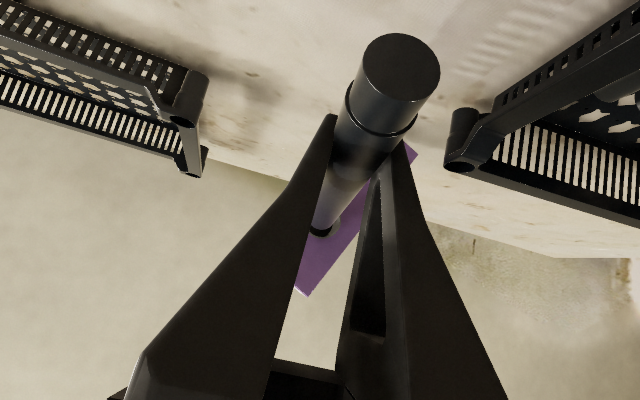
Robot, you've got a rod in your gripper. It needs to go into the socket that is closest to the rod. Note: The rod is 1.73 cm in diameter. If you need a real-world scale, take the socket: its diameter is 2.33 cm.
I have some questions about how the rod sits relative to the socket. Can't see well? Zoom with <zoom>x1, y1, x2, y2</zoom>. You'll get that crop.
<zoom>280, 150, 390, 260</zoom>
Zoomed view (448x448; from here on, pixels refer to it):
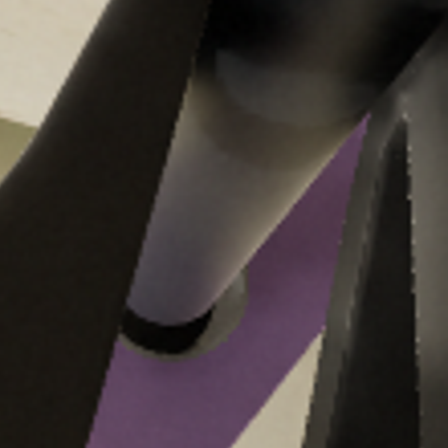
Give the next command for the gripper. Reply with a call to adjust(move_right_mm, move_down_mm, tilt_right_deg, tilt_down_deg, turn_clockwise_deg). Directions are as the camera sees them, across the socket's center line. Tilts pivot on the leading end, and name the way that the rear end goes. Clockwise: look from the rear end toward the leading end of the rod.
adjust(1.8, 0.8, 6, 4, 0)
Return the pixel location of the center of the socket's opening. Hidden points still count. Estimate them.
(171, 279)
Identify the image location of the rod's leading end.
(168, 268)
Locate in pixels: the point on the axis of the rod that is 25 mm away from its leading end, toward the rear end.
(189, 228)
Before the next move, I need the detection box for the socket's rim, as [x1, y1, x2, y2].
[97, 206, 242, 353]
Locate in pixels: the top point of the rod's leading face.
(168, 212)
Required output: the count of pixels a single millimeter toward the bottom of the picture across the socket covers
6.4
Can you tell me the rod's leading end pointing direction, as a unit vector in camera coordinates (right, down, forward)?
[-0.11, 0.26, 0.96]
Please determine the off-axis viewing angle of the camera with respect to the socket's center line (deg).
15
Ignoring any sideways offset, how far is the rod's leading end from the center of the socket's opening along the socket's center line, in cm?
Can't tell exactly when looking along the axis: probably 0 to 1.2 cm. A side view would help.
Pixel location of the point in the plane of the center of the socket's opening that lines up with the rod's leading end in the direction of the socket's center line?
(159, 273)
